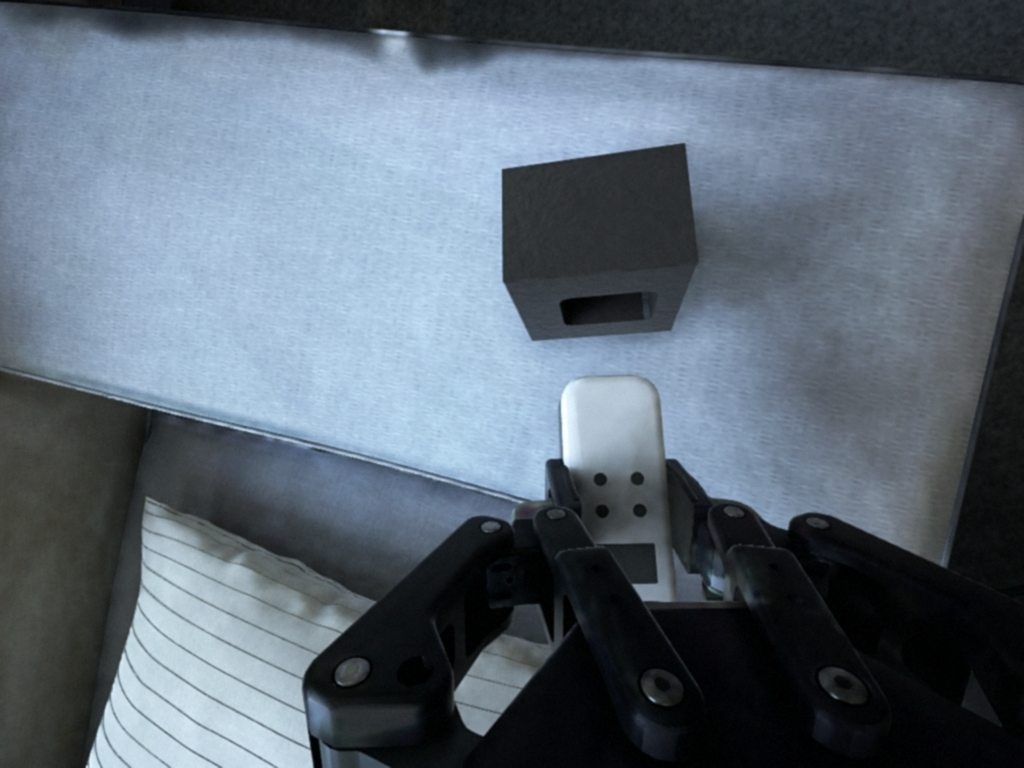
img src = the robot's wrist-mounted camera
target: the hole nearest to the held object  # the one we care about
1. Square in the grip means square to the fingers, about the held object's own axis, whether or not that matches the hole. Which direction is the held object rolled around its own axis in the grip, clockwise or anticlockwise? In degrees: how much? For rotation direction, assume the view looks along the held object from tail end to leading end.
Anticlockwise, 0.2 deg
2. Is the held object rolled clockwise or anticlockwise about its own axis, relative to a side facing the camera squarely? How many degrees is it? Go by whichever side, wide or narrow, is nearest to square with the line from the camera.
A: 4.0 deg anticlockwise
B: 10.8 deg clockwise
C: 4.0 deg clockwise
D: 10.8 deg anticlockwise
B
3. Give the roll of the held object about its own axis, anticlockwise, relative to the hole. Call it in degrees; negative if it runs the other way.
-10.2
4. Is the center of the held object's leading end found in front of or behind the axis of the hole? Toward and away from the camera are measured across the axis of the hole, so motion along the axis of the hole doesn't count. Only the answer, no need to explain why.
Behind
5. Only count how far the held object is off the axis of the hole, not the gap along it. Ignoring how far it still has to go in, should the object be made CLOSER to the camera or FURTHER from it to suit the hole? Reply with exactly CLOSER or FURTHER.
CLOSER
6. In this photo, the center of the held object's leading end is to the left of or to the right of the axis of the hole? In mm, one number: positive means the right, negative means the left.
-2.9
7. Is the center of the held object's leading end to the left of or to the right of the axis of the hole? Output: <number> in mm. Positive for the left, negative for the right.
2.9
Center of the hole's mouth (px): (607, 309)
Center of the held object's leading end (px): (604, 381)
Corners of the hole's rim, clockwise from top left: (558, 299), (659, 290), (652, 319), (564, 326)
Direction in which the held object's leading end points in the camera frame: [-0.02, -0.98, 0.22]
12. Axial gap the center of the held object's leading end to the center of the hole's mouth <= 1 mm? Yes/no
No
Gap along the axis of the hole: 27.5 mm
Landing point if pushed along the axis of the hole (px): (600, 312)
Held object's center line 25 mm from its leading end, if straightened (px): (608, 449)
